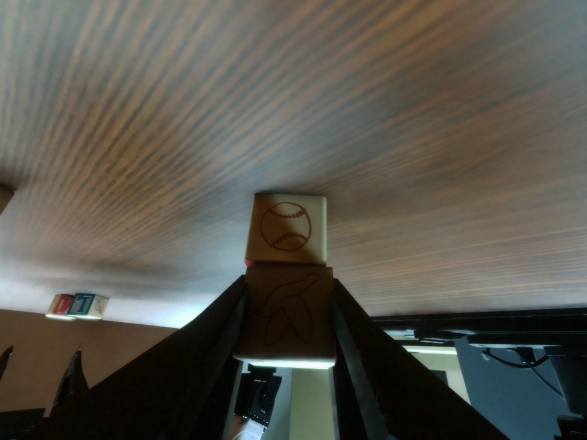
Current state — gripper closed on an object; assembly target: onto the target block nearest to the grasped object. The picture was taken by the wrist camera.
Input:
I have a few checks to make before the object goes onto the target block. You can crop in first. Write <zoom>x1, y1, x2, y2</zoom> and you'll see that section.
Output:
<zoom>210, 220, 400, 410</zoom>
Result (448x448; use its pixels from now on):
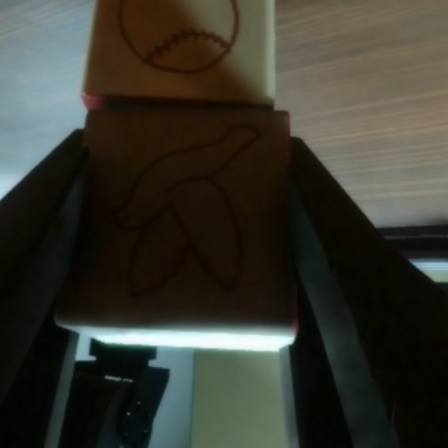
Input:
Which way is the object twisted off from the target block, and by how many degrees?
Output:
Counterclockwise, 6°
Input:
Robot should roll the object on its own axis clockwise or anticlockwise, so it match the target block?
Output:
clockwise
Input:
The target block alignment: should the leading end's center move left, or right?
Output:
Left
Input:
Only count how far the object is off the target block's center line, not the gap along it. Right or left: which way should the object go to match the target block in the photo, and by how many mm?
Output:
Left, 3.2 mm
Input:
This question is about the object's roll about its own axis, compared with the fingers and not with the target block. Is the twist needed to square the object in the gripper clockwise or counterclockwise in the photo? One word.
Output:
clockwise
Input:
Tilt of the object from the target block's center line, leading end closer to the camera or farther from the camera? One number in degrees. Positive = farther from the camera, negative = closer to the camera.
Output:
6
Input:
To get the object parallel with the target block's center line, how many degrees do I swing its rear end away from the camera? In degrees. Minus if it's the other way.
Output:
6
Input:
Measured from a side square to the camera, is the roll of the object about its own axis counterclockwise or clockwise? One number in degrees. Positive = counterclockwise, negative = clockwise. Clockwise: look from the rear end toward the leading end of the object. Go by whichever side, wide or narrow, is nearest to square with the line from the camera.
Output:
7
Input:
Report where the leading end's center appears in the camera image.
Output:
[196, 140]
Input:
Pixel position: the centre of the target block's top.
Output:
[178, 127]
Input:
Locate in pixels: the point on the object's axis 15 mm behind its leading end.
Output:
[191, 233]
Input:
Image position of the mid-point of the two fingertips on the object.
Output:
[187, 159]
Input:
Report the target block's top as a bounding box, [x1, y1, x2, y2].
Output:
[76, 94, 277, 153]
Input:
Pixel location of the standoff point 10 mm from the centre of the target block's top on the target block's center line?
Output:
[174, 187]
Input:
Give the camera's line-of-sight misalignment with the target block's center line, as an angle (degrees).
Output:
75
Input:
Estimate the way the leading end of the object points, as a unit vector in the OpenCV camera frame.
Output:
[0.05, -0.83, 0.55]
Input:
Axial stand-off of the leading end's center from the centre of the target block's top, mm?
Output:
2.1 mm
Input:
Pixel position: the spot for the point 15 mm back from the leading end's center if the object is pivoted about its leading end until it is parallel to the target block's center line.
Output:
[190, 235]
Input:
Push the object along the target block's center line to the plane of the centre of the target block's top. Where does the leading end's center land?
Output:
[196, 128]
